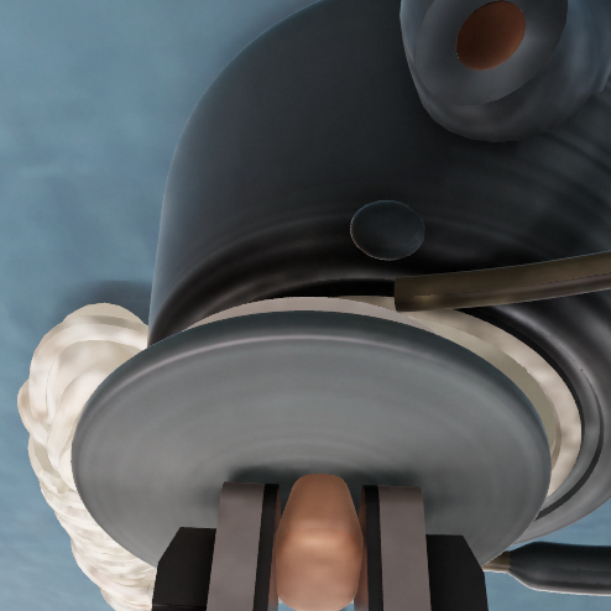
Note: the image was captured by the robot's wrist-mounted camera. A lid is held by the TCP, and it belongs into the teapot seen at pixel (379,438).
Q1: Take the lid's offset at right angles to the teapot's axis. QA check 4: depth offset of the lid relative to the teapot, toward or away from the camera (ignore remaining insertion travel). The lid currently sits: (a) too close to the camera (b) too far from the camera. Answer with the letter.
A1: a
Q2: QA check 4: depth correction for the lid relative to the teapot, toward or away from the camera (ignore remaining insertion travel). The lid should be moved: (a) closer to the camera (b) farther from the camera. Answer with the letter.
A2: b
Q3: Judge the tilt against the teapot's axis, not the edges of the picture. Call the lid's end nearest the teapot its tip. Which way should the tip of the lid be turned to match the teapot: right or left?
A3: Right
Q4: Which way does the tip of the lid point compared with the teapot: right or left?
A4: Left
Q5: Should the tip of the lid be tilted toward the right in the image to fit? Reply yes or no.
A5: yes
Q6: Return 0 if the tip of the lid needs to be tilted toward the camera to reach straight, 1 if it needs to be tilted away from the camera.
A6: 0
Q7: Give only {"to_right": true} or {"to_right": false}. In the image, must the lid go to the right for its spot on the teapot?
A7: {"to_right": true}
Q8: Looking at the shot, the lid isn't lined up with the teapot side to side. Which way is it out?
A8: Left
